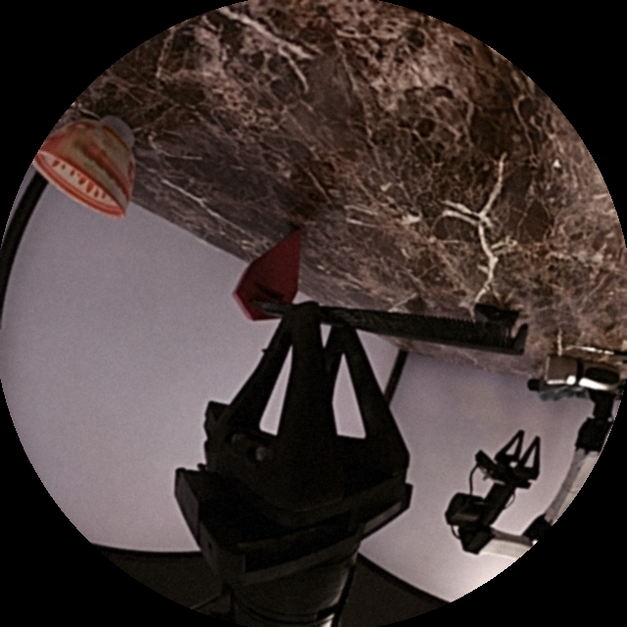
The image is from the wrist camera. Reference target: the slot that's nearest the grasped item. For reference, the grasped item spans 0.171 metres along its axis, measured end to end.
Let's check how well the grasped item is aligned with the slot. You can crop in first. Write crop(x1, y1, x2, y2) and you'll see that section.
crop(200, 260, 300, 360)
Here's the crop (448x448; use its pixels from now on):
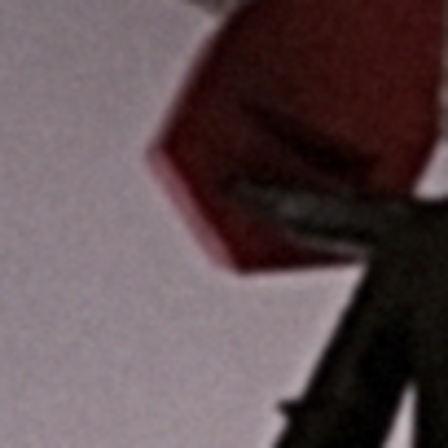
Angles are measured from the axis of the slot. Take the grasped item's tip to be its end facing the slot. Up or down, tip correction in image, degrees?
Down 2°
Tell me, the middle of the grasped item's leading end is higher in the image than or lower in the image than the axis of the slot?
lower
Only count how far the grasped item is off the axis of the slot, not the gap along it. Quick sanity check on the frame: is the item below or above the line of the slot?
Below
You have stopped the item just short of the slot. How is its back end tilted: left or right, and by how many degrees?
Right, 9°
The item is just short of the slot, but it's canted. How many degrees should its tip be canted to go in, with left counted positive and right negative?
-9°
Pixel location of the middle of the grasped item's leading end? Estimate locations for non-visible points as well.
(266, 211)
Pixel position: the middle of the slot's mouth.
(307, 141)
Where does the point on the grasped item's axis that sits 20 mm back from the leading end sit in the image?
(311, 216)
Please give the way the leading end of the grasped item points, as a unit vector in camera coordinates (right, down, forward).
[-0.59, -0.07, 0.80]
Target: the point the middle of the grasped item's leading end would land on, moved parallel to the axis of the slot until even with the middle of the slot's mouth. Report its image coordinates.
(263, 211)
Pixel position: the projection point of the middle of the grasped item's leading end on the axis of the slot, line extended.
(310, 140)
